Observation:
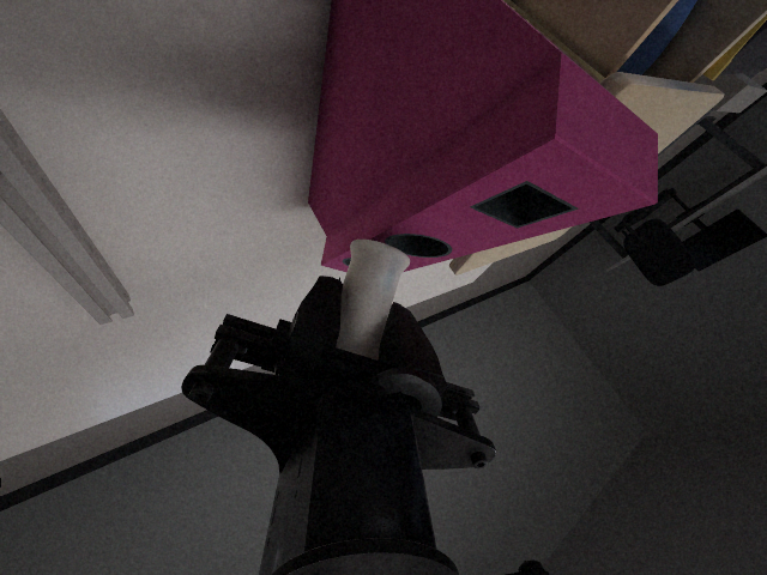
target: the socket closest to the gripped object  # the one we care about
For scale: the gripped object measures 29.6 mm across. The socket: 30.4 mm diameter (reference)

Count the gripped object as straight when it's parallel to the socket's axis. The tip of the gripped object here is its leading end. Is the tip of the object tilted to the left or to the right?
The tip is tilted to the right.
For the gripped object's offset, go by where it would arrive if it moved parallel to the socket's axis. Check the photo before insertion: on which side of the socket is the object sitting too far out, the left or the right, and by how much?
The left, 18 mm
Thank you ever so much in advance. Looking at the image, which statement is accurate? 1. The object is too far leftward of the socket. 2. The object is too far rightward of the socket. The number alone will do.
1
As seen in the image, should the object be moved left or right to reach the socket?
Right
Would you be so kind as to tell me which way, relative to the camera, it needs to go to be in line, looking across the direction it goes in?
Away from the camera
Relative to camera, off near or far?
Near
